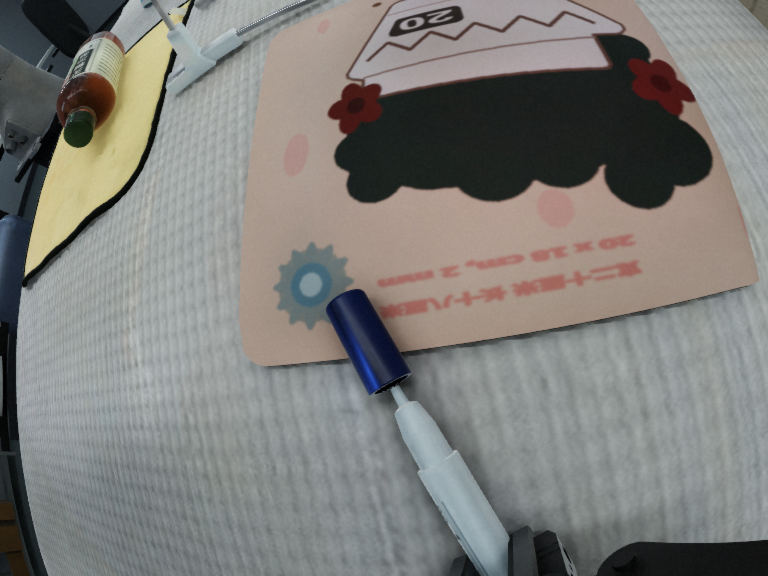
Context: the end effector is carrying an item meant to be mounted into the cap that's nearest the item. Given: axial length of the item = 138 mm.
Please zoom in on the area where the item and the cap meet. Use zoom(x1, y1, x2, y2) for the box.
zoom(320, 350, 460, 490)
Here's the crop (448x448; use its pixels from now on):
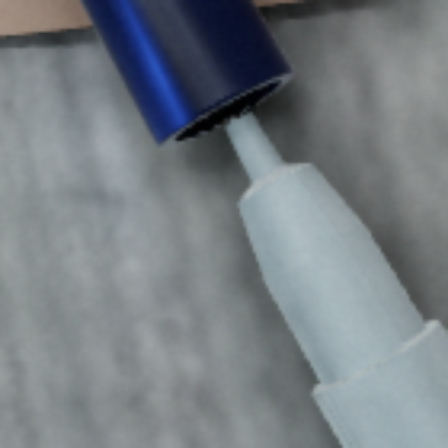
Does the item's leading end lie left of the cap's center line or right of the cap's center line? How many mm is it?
0 mm
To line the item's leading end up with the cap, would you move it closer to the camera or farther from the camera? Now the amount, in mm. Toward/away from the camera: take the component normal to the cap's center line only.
Unclear from this view: probably between 5 mm closer and 7 mm farther. I'd look again from closer, or from another side.
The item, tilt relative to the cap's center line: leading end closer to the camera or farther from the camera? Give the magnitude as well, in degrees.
0°
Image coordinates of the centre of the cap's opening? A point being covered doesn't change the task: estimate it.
(227, 111)
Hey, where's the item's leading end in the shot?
(238, 119)
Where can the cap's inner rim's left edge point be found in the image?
(173, 141)
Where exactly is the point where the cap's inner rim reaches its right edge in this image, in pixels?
(281, 81)
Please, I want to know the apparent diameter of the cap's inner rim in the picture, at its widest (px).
123
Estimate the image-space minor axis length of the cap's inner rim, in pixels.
14
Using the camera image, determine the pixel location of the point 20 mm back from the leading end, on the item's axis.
(341, 299)
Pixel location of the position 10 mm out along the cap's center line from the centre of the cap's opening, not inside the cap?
(280, 203)
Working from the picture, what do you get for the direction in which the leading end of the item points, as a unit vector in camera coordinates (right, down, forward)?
[-0.48, -0.80, 0.36]
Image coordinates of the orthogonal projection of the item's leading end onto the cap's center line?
(232, 120)
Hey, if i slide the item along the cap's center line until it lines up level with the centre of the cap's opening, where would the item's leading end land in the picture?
(233, 111)
